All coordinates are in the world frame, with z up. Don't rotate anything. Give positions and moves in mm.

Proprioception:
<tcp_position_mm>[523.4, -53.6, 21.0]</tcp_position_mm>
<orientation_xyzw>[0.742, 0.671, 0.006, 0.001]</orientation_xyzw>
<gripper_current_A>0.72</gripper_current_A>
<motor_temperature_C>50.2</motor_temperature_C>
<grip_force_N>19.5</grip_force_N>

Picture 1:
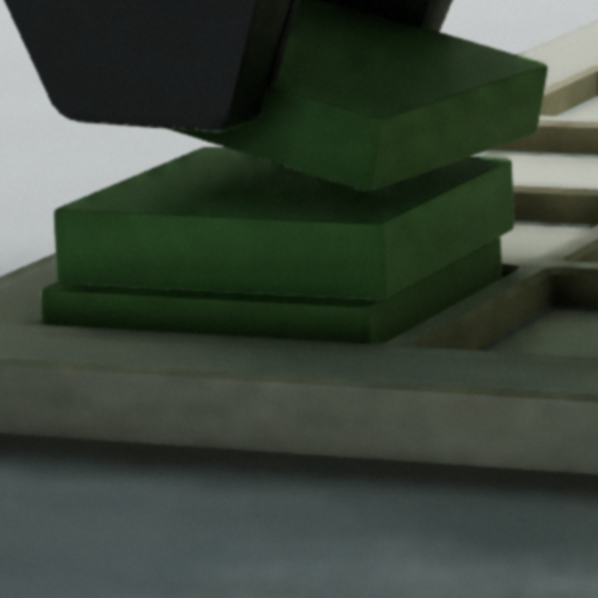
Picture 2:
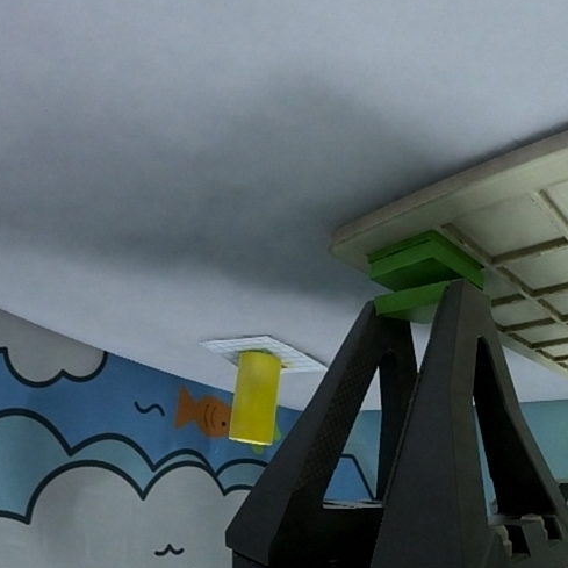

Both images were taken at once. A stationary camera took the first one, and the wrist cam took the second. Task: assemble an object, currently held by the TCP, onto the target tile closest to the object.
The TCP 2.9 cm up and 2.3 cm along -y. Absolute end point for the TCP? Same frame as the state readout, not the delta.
[523.4, -76.6, 50.0]
